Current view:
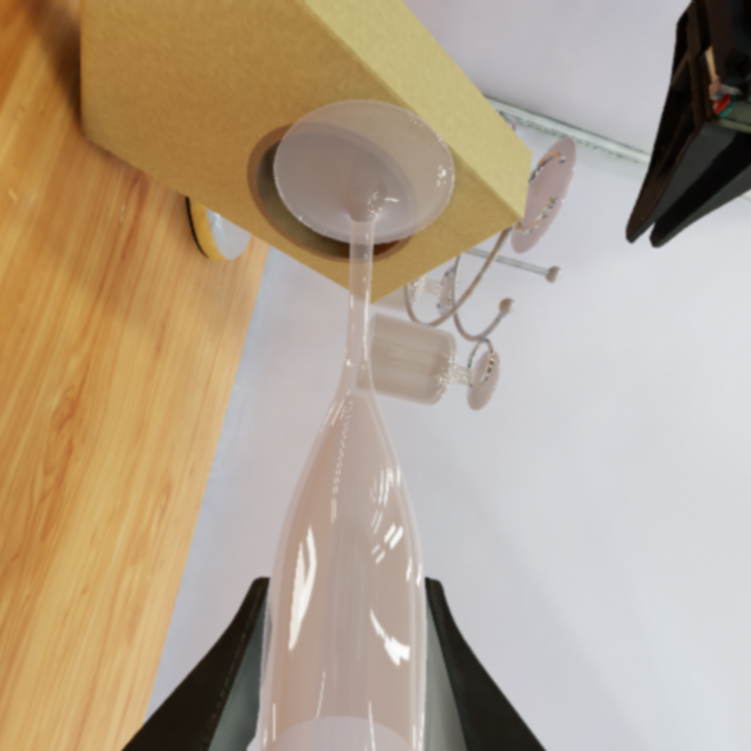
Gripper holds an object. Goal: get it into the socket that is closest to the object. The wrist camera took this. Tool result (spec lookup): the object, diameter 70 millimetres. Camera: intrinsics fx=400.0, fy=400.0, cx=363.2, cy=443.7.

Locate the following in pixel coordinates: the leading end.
(364, 183)
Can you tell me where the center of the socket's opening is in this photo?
(333, 207)
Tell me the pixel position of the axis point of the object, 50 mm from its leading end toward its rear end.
(359, 303)
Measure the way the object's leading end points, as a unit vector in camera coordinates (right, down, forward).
[0.04, -0.99, 0.12]
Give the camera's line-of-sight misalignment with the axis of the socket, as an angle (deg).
50°
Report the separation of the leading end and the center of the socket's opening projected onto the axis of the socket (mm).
9.6 mm
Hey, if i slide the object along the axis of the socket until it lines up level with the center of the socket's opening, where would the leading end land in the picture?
(368, 163)
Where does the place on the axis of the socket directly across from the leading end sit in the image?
(329, 224)
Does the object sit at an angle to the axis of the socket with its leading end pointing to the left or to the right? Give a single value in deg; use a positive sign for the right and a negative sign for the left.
-10
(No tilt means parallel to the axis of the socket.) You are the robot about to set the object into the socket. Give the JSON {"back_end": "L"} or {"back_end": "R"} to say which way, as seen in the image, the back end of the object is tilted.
{"back_end": "R"}
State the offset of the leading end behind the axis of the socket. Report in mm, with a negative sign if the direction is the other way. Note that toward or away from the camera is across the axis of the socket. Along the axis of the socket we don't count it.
-29.2
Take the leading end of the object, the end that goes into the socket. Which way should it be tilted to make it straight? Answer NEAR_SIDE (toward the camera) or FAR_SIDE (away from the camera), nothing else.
FAR_SIDE
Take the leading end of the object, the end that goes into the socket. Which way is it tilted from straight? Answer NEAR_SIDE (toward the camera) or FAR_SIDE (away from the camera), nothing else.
NEAR_SIDE
